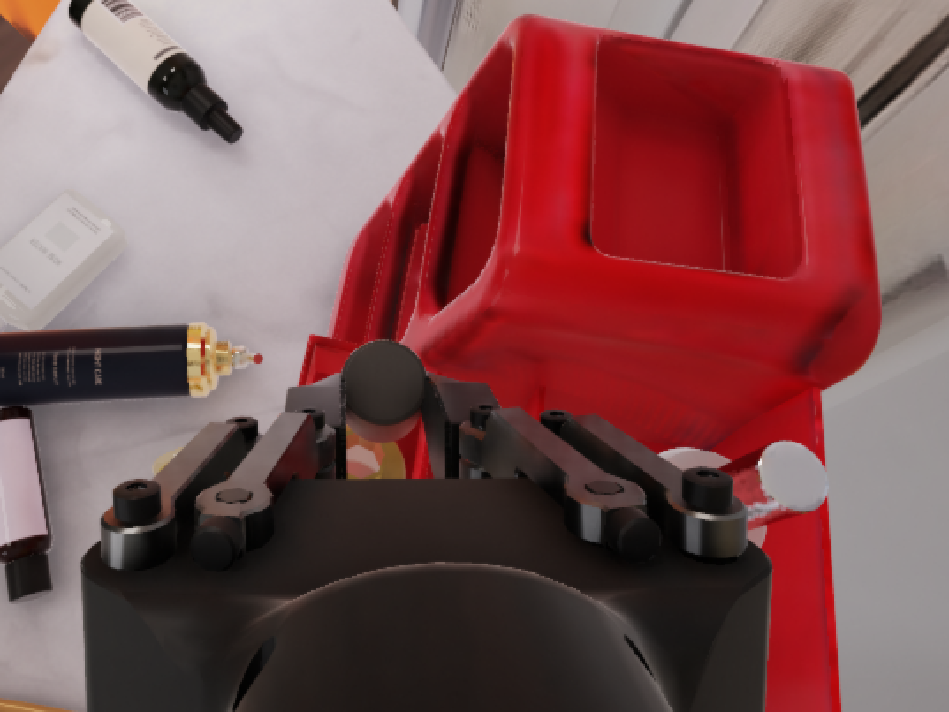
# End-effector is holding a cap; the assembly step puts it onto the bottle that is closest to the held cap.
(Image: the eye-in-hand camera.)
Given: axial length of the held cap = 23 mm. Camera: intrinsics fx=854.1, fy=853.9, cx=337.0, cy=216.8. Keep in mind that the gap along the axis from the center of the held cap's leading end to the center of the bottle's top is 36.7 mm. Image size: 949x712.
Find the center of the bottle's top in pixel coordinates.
(360, 454)
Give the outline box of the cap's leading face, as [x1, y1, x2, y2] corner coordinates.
[340, 363, 421, 444]
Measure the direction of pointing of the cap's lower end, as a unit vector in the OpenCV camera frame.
[0.01, 0.44, 0.90]
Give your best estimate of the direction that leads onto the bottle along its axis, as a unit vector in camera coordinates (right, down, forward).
[-0.03, 0.46, 0.89]
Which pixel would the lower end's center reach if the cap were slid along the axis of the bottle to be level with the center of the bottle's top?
(371, 435)
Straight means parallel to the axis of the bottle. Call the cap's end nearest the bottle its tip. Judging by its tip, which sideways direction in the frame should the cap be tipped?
Left
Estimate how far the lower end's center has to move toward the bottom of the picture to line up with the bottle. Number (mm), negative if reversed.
6.0
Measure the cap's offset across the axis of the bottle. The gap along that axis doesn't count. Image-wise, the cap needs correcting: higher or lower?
Lower
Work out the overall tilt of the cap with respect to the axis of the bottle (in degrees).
3.0
